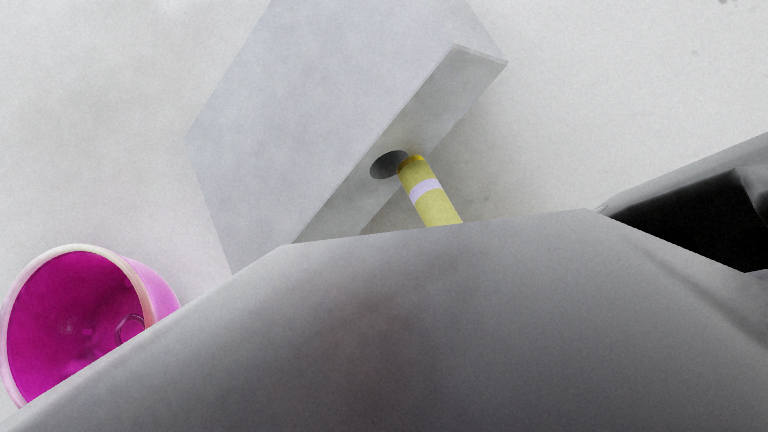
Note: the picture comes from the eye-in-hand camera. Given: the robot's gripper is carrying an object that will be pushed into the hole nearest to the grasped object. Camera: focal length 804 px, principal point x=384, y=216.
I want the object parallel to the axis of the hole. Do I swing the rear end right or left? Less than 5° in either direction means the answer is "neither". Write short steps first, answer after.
Leading end at x=409, y=164
10 mm back along its center line: x=427, y=195
If it were straight, that would be at x=426, y=195
The difference has a component of 0.9 px right
At about 4.18 px/mm, that's 0.9 / 4.18 = 0.2 mm
Its rear end leans asin(0.2 / 10) = 1° that way, so its leading end points left
=> neither
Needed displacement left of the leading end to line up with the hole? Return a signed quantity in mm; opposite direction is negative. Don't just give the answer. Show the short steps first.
Leading end at x=409, y=164, hole at x=389, y=164
Gap along the axis ≈ 0.4 mm
Pushed straight in, it lands at x=408, y=163
Its miss has a component of 18.0 px right
Scale that way ≈ 4.1 px/mm
Offset = 18.0 / 4.1 = 4.4 mm
=> 4.4
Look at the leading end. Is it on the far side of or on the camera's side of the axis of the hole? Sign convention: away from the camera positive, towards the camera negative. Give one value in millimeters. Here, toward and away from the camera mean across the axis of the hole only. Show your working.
Leading end at x=409, y=164, hole at x=389, y=164
Gap along the axis ≈ 0.4 mm
Pushed straight in, it lands at x=408, y=163
Its miss has a component of 7.9 px away from the camera
Scale that way ≈ 2.25 px/mm
Offset = 7.9 / 2.25 = 3.5 mm
=> 3.5
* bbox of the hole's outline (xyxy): [369, 150, 408, 179]
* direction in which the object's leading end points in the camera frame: [-0.41, -0.77, 0.48]
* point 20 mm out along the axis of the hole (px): x=423, y=229
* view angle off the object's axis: 59°
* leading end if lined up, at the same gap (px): x=389, y=166
